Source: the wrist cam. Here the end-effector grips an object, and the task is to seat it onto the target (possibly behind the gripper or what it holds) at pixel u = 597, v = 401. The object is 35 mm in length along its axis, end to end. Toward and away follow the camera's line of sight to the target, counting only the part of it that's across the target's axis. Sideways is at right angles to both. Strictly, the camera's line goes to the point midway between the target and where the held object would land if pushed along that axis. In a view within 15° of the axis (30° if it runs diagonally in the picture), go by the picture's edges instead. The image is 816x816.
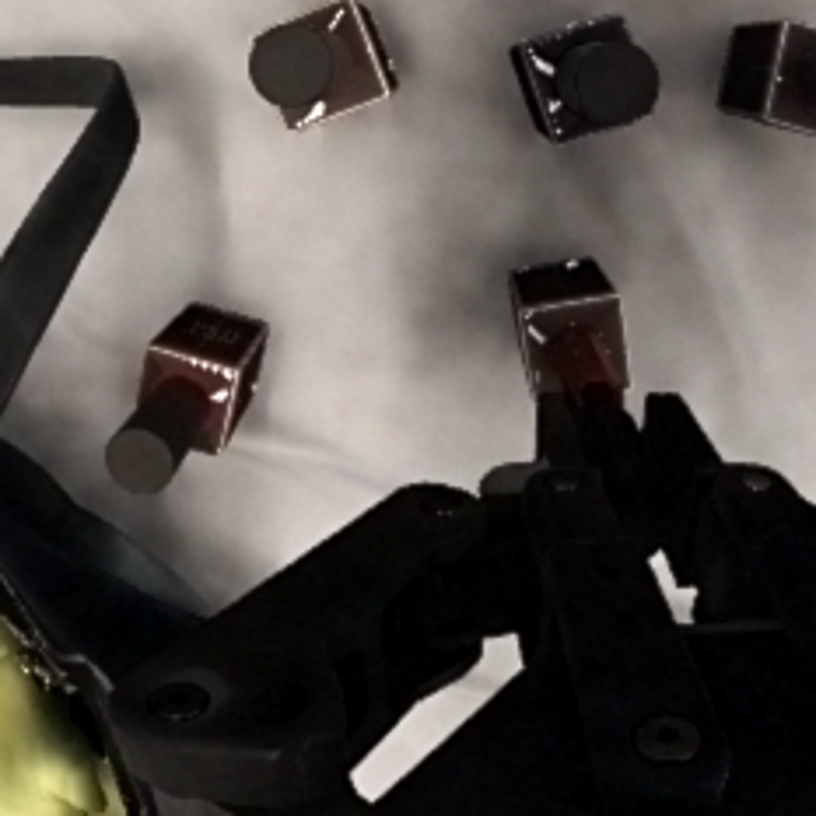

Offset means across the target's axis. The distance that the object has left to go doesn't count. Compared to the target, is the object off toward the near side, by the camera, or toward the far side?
Toward the far side, 3 mm.
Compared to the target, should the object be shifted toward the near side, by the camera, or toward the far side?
Toward the near side, 3 mm.
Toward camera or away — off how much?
3 mm away from the camera.
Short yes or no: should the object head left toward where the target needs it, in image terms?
No
